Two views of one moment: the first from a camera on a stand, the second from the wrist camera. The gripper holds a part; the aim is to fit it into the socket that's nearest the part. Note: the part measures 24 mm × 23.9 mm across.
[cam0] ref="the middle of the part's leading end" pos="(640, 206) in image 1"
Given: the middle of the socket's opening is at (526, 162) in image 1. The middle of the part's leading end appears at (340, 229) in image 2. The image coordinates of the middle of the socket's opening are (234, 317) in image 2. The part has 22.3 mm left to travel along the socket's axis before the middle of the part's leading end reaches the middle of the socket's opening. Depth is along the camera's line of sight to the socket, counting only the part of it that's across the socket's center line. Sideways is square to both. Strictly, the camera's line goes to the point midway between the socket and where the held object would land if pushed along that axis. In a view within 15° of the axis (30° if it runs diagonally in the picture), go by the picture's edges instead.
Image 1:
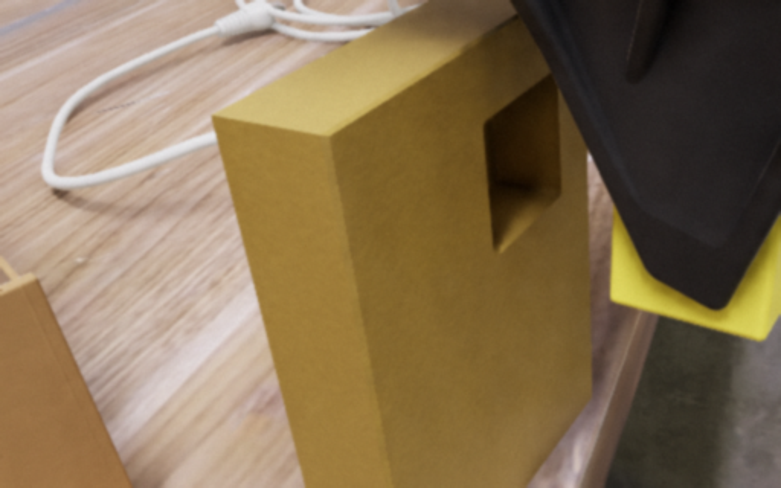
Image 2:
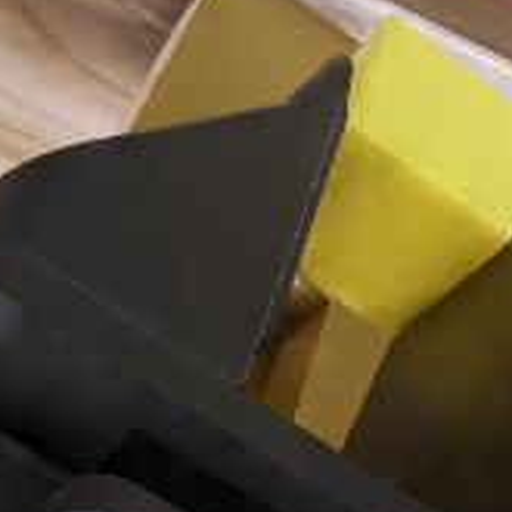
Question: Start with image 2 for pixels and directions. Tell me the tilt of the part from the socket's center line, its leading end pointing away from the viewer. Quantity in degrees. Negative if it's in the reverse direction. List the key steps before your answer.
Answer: If it were straight, the part would be seen about 49° from end-on
It's seen about 50° from end-on
Its rear end leans 50 - 49 = 1° away from the viewer, so its leading end points toward the viewer
So: -1
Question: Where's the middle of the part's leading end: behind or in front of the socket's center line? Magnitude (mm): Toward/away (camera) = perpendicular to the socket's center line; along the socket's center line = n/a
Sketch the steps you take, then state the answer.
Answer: Image 2: leading end at (340, 229), socket at (234, 317)
Image 1: leading end at (640, 206), socket at (526, 162)
Let g be the gap along the axis, d the offset away from image 2's camera, and s the offset downward in image 2
s ≈ 1.6 mm
In image 2 it looks 17.7 mm out along the axis: 0.68 g + 0.73 d = 17.7
In image 1 it looks 3.7 mm across the axis (down is positive): 0.98 d + 0.18 s = 3.7
Solving: g = 22.3 mm, d = 3.5 mm
So: 3.5 mm behind
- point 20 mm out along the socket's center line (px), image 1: (633, 181)
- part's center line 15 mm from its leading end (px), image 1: (734, 225)
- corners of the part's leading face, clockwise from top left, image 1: (612, 166), (672, 112), (663, 238), (607, 303)
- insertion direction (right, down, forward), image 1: [-0.80, -0.21, 0.56]
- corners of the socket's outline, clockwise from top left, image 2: (183, 208), (330, 299), (289, 434), (122, 338)
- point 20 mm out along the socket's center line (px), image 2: (310, 242)
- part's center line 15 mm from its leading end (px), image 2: (407, 163)
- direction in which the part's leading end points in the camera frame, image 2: [-0.56, 0.53, 0.64]
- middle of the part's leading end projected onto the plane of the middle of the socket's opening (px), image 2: (255, 312)
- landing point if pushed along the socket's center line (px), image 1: (519, 183)
